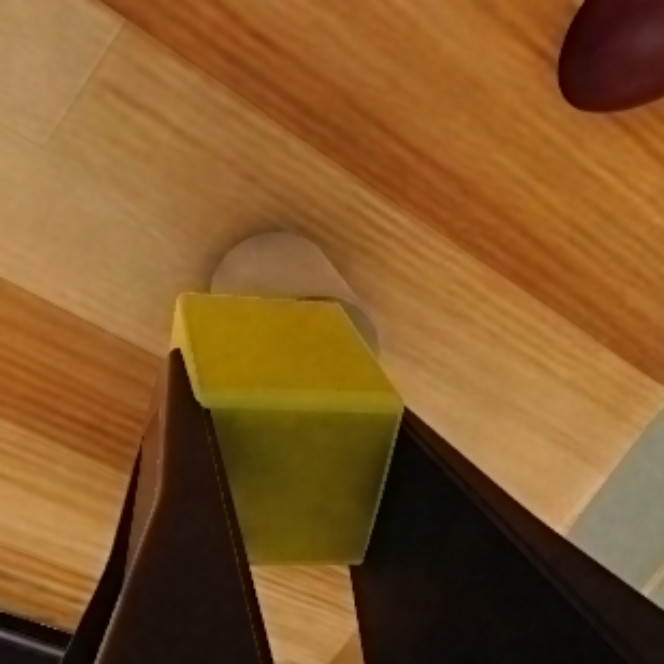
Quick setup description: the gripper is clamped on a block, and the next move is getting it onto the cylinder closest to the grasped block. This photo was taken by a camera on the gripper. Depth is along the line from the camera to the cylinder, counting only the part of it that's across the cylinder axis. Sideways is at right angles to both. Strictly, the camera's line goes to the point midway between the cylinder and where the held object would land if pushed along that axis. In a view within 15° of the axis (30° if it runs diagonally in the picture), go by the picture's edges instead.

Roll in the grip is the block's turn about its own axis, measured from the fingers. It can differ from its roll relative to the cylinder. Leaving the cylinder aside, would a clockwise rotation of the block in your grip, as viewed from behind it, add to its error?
No
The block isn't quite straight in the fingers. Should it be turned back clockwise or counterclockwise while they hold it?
It should be turned back clockwise, 5.1 degrees.
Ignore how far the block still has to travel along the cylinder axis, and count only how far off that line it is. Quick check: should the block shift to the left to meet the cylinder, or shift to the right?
It should shift to the right.
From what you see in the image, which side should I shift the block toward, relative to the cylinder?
The right
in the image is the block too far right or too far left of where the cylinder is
too far left
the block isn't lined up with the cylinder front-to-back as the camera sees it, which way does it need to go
back, away from the camera
